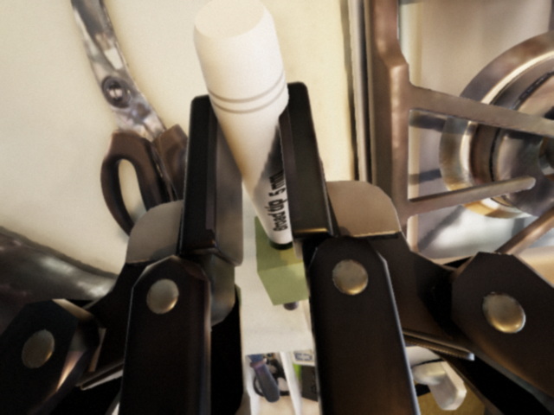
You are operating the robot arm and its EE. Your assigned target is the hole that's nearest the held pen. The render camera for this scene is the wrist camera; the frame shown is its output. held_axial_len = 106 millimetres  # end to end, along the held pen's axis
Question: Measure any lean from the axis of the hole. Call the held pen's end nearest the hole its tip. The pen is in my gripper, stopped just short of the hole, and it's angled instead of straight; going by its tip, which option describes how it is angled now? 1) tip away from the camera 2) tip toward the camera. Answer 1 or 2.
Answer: 1
